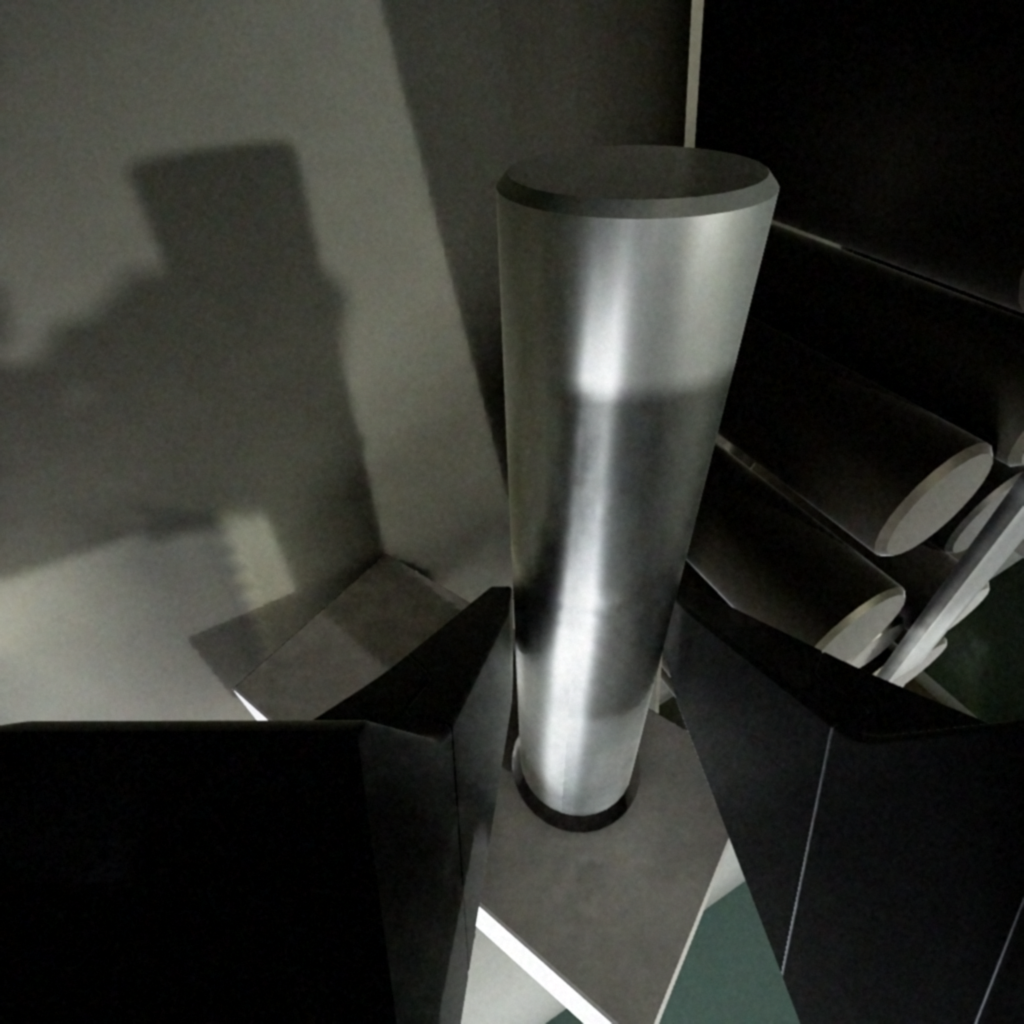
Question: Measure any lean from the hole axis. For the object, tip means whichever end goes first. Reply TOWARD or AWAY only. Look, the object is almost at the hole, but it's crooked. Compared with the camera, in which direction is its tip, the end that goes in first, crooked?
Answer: TOWARD
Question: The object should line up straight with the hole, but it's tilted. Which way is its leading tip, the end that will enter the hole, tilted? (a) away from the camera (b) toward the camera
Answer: b
